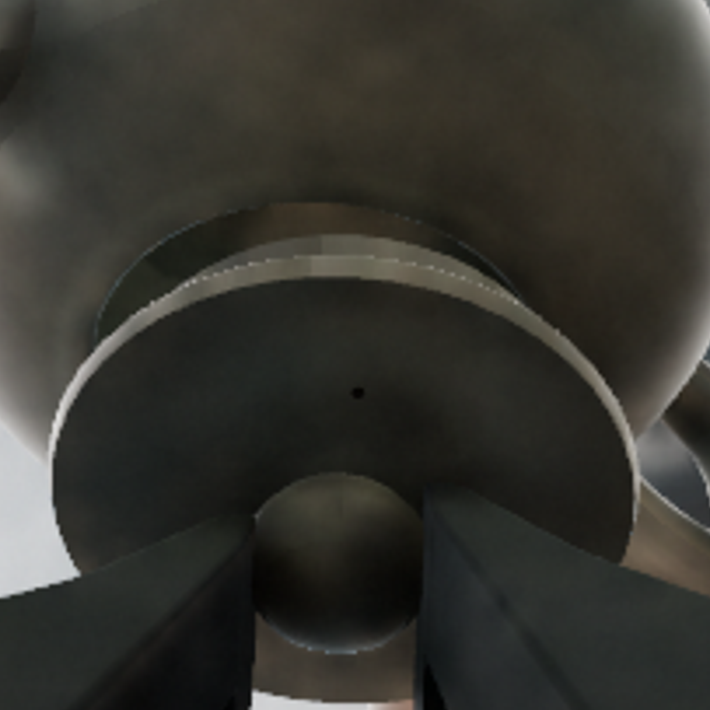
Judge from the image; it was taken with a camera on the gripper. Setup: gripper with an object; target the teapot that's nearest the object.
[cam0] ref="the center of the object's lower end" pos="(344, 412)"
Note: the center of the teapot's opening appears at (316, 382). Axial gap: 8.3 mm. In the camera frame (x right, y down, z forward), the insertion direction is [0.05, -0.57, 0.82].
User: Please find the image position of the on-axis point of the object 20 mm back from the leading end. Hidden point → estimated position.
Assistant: (335, 609)
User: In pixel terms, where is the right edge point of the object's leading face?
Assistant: (570, 425)
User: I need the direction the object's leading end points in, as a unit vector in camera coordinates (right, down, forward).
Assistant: [0.05, -0.49, 0.87]
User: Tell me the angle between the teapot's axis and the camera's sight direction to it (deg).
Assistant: 47 degrees
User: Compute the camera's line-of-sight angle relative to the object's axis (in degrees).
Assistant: 42 degrees
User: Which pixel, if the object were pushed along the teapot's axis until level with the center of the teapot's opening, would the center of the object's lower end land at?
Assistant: (347, 338)
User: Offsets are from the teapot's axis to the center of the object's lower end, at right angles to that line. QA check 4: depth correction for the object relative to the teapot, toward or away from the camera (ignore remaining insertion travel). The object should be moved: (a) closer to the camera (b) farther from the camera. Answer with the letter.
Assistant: b
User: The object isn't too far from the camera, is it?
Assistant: No, it isn't.
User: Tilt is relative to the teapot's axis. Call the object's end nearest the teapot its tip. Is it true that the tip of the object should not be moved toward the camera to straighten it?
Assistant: No
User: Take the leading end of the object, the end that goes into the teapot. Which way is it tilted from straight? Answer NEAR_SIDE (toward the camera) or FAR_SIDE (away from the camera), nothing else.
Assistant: FAR_SIDE
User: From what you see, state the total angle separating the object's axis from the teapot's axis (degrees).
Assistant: 5 degrees
